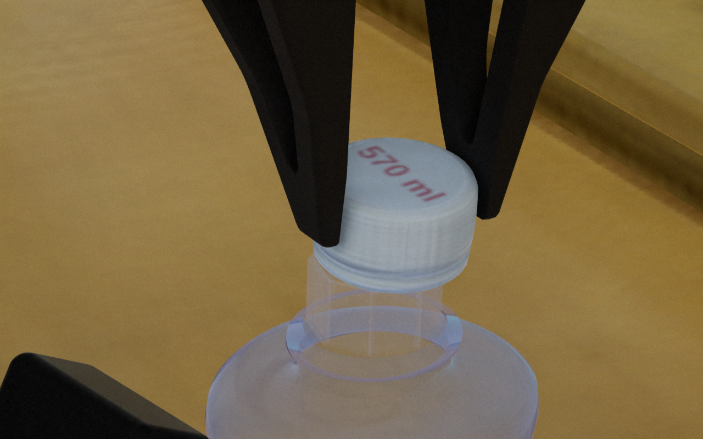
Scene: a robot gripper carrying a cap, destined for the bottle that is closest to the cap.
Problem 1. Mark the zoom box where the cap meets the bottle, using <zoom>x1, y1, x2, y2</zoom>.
<zoom>230, 60, 510, 340</zoom>
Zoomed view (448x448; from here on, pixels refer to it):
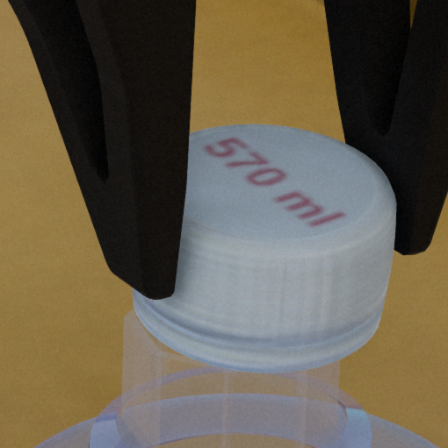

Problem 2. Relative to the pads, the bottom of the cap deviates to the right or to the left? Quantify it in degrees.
0°

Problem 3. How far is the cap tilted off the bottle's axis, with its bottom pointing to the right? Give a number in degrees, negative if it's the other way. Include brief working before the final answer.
Bottom at [256, 306]
10 mm back along its center line: [262, 240]
If it were straight, that would be at [259, 236]
The difference has a component of 3.3 px to the right
At about 7.89 px/mm, that's 3.3 / 7.89 = 0.4 mm
Its rear end leans asin(0.4 / 10) = 2° that way, so its bottom points to the left
Final answer: -2

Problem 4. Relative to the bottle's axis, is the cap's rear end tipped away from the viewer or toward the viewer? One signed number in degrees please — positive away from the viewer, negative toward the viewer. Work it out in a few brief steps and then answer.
If it were straight, the cap would be seen about 63° from end-on
It's seen about 58° from end-on
Its rear end leans 63 - 58 = 5° toward the viewer, so its bottom points away from the viewer
Final answer: -5

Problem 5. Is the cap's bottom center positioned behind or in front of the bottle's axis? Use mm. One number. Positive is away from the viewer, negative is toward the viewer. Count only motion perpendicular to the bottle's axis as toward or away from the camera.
0.5

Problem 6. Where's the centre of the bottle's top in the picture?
[233, 321]

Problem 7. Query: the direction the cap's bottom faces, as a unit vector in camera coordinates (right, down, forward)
[-0.06, 0.85, 0.52]

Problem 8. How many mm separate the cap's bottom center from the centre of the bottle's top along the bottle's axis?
1.9 mm

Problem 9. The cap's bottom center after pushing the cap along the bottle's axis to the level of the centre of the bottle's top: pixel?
[256, 320]
